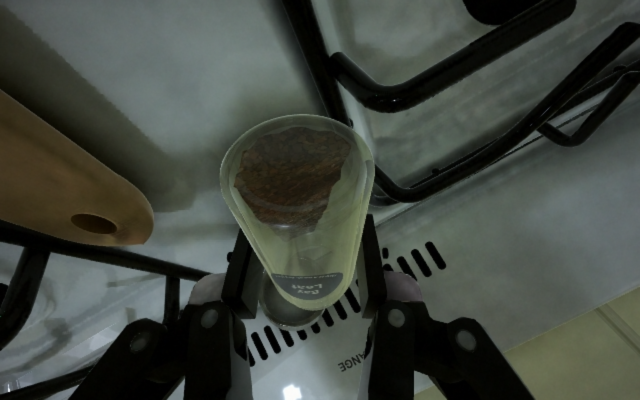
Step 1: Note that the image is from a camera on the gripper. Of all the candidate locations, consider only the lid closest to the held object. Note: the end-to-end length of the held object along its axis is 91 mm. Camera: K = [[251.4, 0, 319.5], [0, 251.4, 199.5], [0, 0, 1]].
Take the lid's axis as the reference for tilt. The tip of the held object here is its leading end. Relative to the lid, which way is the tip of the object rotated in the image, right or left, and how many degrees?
Right, 5 degrees
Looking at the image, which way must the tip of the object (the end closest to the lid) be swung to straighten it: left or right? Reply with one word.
left
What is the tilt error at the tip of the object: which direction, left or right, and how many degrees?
Right, 5°
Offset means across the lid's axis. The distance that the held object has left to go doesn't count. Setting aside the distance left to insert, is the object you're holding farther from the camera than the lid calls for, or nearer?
Farther
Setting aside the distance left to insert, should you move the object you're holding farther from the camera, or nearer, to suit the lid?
Nearer
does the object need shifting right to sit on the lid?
no
